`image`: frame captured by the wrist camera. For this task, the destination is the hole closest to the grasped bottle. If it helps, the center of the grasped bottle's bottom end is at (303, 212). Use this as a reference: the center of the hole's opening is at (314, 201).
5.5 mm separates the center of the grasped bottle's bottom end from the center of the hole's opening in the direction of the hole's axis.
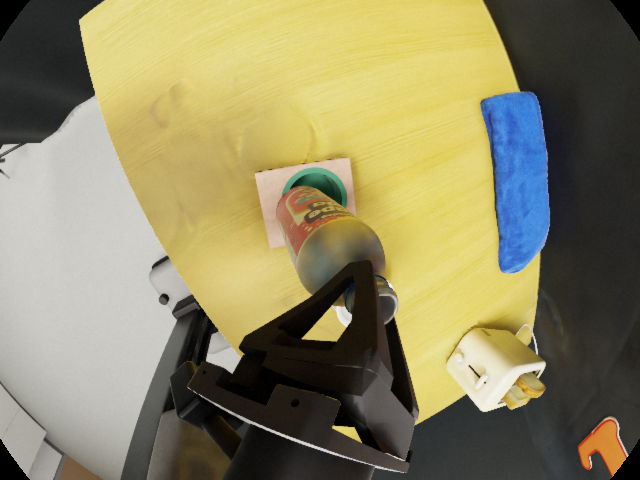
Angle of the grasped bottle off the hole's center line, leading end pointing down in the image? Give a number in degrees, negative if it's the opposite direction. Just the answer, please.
-5
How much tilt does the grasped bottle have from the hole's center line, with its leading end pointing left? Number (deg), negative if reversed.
4
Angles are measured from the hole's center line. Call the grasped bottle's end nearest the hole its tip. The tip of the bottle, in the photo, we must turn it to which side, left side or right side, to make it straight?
right
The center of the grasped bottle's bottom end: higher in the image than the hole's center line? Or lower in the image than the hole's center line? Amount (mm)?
lower, 12.3 mm
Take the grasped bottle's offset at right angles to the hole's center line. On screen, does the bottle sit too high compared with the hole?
No
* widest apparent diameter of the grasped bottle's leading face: 54 px
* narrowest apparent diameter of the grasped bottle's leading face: 51 px
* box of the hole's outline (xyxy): [287, 173, 341, 228]
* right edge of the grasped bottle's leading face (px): (329, 210)
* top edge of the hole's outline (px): (314, 172)
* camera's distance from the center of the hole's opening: 31.6 cm
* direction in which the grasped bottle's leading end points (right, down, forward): [-0.27, -0.37, 0.89]
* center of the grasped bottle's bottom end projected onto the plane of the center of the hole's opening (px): (302, 211)
